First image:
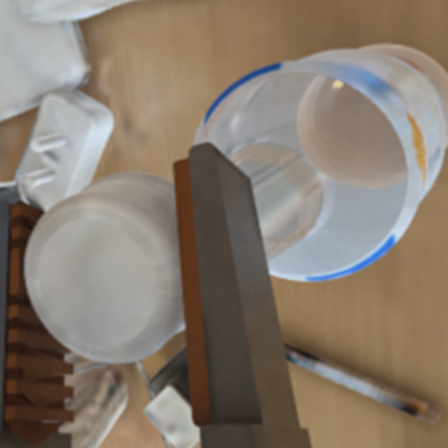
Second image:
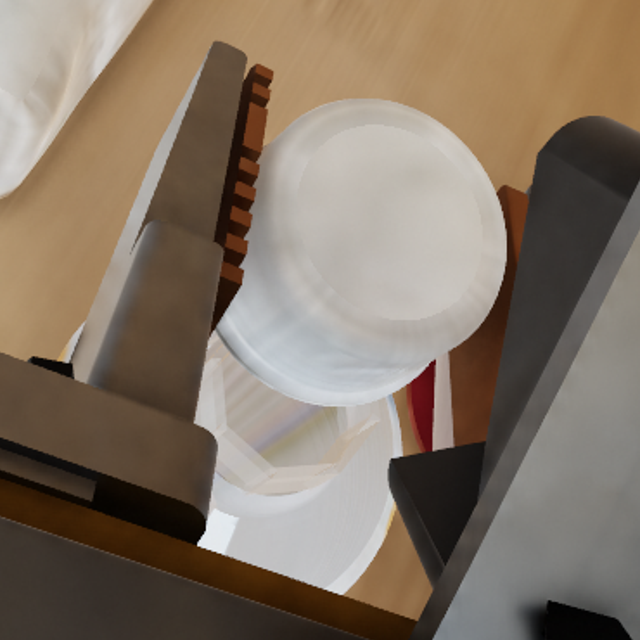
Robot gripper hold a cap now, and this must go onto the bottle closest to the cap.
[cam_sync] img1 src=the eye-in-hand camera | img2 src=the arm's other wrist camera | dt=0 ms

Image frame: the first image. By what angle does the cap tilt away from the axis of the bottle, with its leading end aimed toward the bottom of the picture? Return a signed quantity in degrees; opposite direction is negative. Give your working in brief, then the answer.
Leading end at (137, 254)
10 mm back along its center line: (113, 270)
If it were straight, that would be at (109, 272)
The difference has a component of 2.5 px toward the top of the picture
At about 5.63 px/mm, that's 2.5 / 5.63 = 0.4 mm
Its tail end leans asin(0.4 / 10) = 2° that way, so its leading end points toward the bottom of the picture
=> 2
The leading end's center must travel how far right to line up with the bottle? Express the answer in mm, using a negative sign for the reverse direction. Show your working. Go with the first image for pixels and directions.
Leading end at (137, 254), bottle at (251, 208)
Gap along the axis ≈ 36.6 mm
Pushed straight on, it lands at (211, 207)
Its miss has a component of 39.2 px left
Scale that way ≈ 4.43 px/mm
Offset = 39.2 / 4.43 = 8.8 mm
=> 8.8
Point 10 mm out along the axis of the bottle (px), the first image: (235, 219)
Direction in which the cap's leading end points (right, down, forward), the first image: [0.49, -0.18, 0.85]
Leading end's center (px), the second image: (325, 269)
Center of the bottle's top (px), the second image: (296, 389)
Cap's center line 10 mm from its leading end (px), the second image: (363, 241)
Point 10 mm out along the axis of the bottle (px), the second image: (319, 371)
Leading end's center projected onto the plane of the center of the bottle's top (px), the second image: (240, 354)
